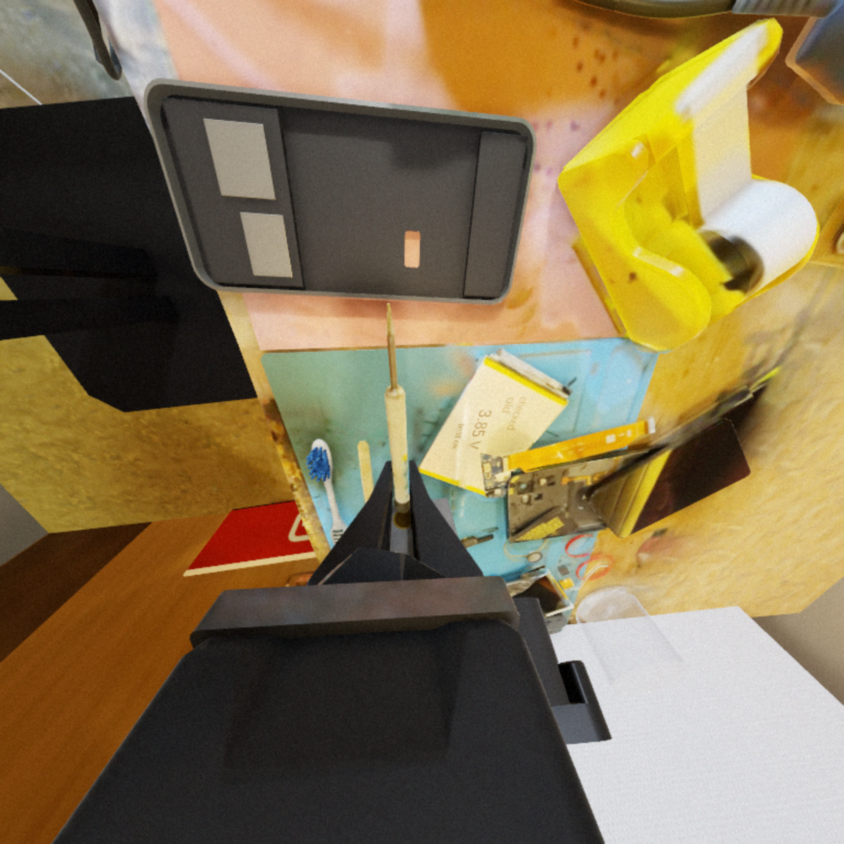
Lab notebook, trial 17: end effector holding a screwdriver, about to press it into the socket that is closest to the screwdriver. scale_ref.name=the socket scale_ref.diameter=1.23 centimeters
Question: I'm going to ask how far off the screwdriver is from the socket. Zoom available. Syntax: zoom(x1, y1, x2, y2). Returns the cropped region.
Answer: zoom(360, 460, 470, 570)
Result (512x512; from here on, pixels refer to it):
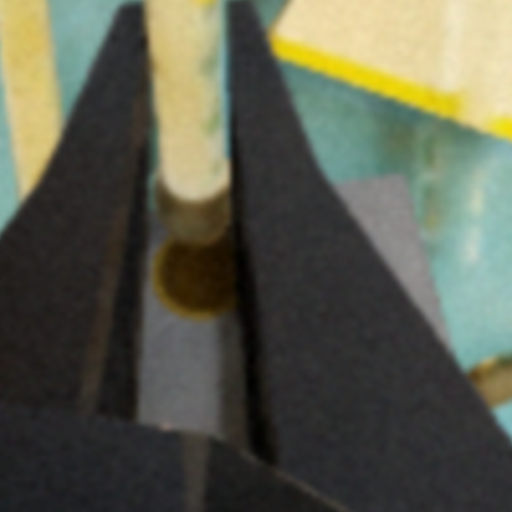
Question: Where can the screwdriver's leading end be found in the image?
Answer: (196, 217)
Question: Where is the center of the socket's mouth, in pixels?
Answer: (203, 270)
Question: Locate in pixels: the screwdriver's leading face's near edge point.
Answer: (199, 249)
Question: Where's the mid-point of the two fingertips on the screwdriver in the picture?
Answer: (187, 29)
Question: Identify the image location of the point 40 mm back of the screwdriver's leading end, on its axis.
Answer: (185, 60)
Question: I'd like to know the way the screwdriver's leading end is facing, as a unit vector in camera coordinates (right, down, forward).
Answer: [-0.02, 0.70, 0.71]
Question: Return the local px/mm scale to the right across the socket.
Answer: 7.1
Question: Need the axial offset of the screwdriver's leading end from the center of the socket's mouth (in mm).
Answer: 4 mm
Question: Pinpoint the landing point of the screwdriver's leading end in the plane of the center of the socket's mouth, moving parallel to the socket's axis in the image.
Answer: (197, 231)
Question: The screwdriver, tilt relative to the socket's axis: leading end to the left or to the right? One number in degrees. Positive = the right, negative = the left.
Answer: -1
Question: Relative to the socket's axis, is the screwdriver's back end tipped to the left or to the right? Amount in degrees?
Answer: right, 1 degree
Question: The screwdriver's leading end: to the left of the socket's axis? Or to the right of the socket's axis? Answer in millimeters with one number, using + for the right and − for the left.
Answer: 0
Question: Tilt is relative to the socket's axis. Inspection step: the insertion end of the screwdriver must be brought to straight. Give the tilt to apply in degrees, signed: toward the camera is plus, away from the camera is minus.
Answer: 5°
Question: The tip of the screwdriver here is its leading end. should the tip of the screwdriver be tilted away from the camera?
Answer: no
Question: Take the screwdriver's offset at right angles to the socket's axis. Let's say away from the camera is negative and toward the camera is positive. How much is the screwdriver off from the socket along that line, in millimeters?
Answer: -6 mm
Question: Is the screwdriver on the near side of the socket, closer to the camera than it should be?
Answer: No
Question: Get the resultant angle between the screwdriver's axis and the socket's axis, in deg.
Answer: 5 degrees
